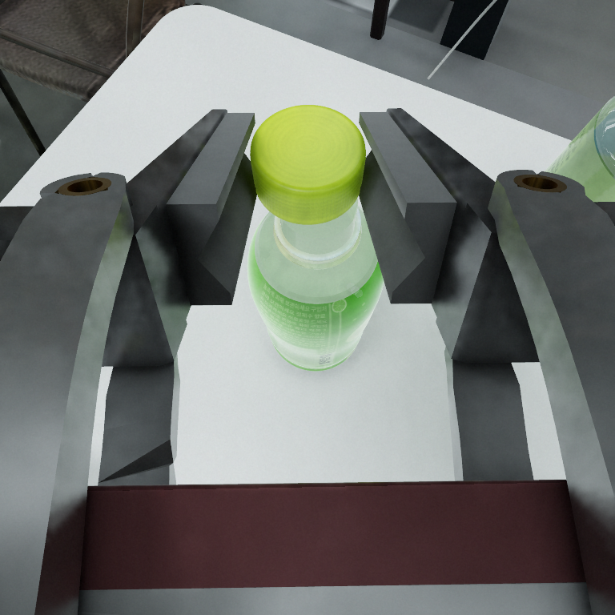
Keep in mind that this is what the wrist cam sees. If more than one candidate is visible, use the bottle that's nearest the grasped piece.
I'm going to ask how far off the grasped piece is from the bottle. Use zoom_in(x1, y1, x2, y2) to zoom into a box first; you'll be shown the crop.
zoom_in(240, 110, 420, 290)
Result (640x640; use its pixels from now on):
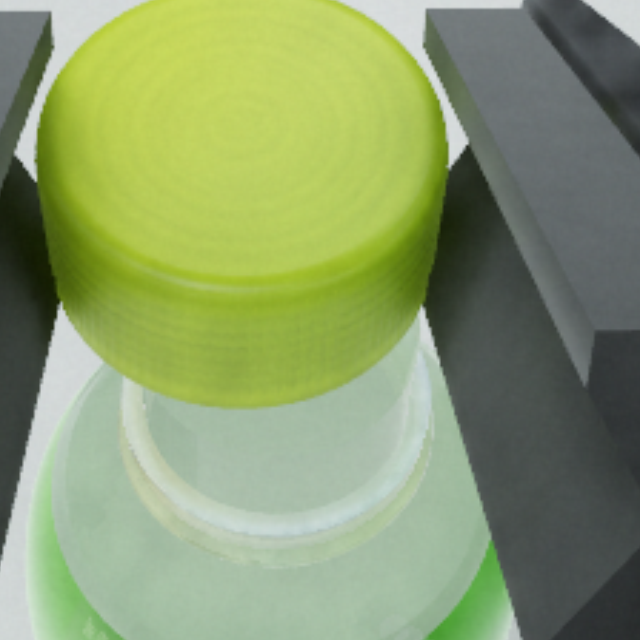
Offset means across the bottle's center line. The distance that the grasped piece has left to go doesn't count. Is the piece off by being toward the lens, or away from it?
Toward the lens, 1.7 mm.
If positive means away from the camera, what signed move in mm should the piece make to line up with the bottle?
+1.7 mm
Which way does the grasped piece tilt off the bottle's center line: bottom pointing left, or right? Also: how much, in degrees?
0°
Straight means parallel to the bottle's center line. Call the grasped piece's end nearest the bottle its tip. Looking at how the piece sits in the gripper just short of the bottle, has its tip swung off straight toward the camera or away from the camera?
Its tip has swung 3° toward the camera.
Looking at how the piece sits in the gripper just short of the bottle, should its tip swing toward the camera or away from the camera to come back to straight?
Its tip should swing 3° away from the camera.
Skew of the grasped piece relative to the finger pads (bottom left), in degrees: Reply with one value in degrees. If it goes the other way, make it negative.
0
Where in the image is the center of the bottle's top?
(277, 329)
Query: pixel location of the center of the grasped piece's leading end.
(242, 247)
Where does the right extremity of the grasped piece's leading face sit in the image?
(434, 248)
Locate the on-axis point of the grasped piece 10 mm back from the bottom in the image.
(241, 155)
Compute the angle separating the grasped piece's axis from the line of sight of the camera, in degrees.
40°
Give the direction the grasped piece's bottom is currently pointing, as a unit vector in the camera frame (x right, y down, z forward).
[0.00, 0.36, 0.93]
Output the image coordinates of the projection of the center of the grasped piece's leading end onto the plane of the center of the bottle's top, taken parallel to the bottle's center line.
(243, 345)
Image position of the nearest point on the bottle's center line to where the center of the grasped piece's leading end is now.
(280, 228)
